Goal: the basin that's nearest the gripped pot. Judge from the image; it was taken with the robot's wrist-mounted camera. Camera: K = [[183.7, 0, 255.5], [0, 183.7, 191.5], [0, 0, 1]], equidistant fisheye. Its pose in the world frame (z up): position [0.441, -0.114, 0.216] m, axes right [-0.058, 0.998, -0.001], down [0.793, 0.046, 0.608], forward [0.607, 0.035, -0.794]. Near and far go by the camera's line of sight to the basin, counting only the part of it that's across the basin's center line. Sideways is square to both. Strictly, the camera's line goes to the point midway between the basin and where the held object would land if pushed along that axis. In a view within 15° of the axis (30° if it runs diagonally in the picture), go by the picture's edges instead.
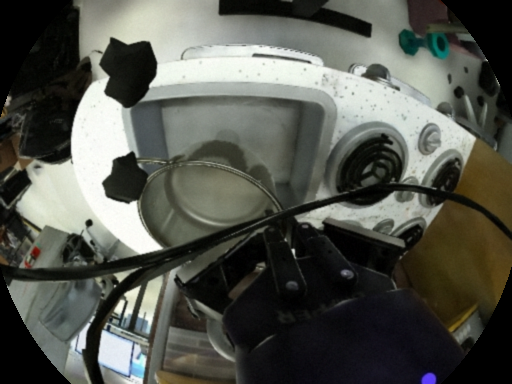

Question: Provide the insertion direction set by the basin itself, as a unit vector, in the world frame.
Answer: [0.00, 0.00, -1.00]
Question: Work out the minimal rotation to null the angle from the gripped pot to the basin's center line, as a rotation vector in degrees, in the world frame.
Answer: [-2, 0, 0]
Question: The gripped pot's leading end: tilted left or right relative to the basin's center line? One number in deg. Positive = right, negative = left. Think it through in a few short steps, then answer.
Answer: Leading end at (219, 188)
50 mm back along its center line: (209, 221)
If it were straight, that would be at (211, 221)
The difference has a component of 1.6 px left
At about 1.13 px/mm, that's 1.6 / 1.13 = 1.4 mm
Its tail end leans asin(1.4 / 50) = 2° that way, so its leading end points right
Answer: 2
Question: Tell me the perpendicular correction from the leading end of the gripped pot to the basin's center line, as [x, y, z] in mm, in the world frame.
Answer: [-13.5, -3.3, 0.0]
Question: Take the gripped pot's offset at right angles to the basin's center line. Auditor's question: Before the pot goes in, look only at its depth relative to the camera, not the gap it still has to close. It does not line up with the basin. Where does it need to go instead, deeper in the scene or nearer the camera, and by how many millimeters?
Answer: Nearer the camera, 12.0 mm
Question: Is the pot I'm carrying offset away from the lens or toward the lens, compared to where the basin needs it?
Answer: It's offset away from the lens.
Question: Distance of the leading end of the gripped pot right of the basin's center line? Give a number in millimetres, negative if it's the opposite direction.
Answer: 7.1
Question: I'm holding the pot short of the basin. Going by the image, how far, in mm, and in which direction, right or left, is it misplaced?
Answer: 7.1 mm, right
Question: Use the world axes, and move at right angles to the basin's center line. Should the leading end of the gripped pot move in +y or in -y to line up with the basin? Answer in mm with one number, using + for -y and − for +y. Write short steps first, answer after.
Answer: Move right ≈ -7.1 mm, along [0.29, 0.96, 0.00]
Move away from the camera ≈ -12.0 mm, along [0.96, -0.29, 0.00]
y: -7.1 × 0.96 + -12.0 × -0.29 = -3.3 mm
Answer: 3.3
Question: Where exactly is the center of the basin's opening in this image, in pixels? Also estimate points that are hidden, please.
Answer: (220, 162)
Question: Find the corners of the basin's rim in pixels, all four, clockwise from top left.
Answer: (127, 103), (327, 104), (300, 214), (154, 207)
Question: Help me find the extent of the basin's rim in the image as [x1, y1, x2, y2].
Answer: [127, 103, 327, 214]
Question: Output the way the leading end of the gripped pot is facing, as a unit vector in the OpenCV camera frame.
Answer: [0.03, -0.60, 0.80]
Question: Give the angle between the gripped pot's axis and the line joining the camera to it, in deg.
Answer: 38°
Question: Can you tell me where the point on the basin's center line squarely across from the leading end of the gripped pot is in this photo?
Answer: (215, 177)
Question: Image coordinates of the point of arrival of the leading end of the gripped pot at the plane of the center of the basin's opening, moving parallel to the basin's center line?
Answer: (223, 172)
